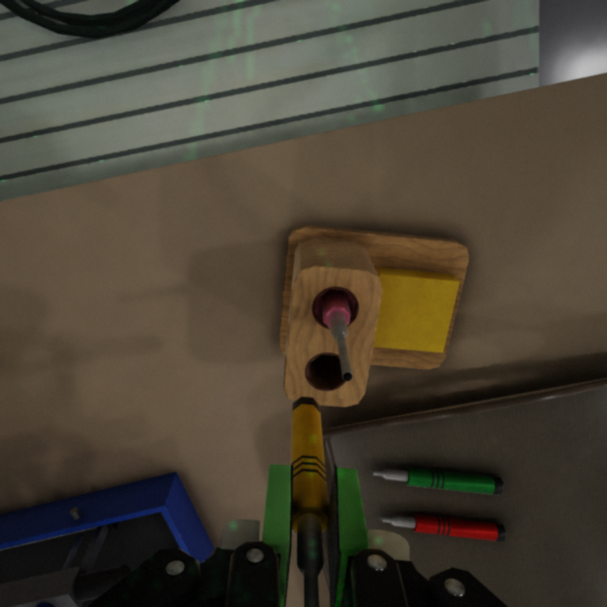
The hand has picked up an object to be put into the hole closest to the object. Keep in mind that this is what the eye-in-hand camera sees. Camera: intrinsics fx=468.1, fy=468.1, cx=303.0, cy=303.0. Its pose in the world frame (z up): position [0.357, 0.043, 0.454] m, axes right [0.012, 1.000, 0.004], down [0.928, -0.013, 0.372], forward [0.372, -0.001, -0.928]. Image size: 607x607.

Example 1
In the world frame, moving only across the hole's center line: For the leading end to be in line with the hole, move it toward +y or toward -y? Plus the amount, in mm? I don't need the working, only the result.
+y, 11.9 mm
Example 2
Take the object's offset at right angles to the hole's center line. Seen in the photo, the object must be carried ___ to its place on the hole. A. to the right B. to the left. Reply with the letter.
A
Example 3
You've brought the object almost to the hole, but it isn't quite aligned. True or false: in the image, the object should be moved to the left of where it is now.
False
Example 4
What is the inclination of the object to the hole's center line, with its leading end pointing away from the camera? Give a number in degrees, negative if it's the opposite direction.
+5
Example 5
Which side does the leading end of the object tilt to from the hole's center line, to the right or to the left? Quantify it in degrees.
left, 1°
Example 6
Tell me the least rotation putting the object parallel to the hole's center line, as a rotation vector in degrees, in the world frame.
[0, 5, 0]
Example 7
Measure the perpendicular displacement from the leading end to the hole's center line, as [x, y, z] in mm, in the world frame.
[-0.3, 11.9, 0.0]
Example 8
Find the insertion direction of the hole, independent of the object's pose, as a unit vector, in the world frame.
[0.00, 0.00, -1.00]
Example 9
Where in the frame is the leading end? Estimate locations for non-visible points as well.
(305, 408)
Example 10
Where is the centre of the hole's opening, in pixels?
(326, 372)
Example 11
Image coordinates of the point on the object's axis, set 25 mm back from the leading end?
(306, 437)
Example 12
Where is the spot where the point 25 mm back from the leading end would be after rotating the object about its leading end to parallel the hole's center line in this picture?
(306, 441)
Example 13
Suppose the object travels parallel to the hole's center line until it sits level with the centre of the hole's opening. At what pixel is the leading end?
(305, 372)
